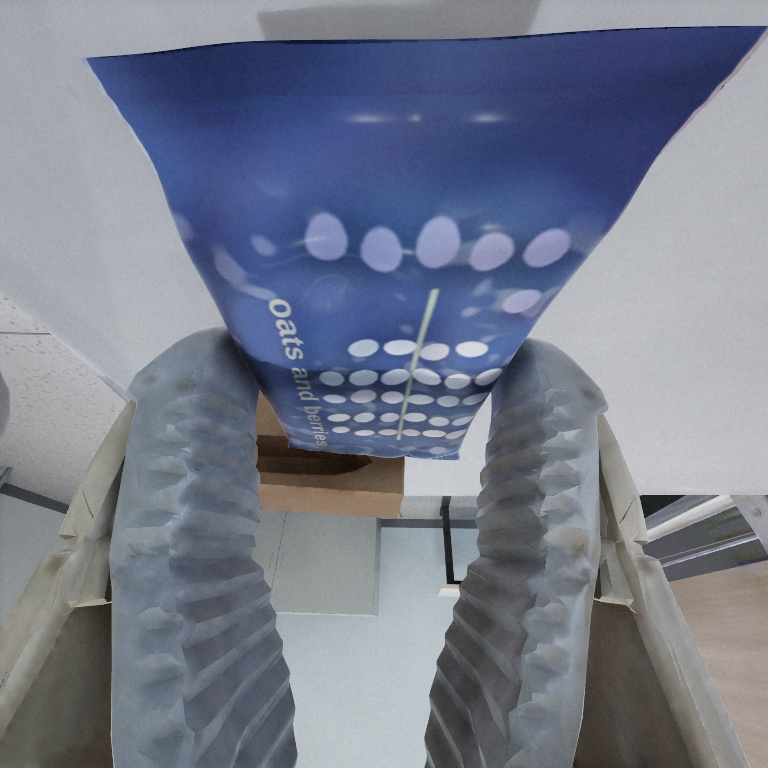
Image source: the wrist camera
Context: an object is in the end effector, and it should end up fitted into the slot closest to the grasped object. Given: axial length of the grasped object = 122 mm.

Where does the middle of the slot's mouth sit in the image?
(287, 454)

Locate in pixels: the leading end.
(373, 454)

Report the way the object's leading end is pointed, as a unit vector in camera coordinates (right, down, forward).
[-0.04, 0.51, 0.86]

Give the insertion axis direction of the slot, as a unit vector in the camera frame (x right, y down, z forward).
[-0.05, 0.58, 0.81]

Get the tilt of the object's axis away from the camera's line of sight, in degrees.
19

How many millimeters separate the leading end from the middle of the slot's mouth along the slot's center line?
3.7 mm

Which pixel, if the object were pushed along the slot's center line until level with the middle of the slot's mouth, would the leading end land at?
(373, 458)

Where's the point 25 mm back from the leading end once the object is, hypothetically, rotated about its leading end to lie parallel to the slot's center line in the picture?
(375, 423)

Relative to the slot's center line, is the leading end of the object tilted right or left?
Right

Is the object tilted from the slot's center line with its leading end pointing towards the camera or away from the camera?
Away

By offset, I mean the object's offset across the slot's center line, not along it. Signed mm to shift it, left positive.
33.0 mm

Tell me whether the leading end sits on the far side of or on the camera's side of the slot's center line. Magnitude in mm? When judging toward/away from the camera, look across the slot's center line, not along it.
9.4 mm to the camera's side
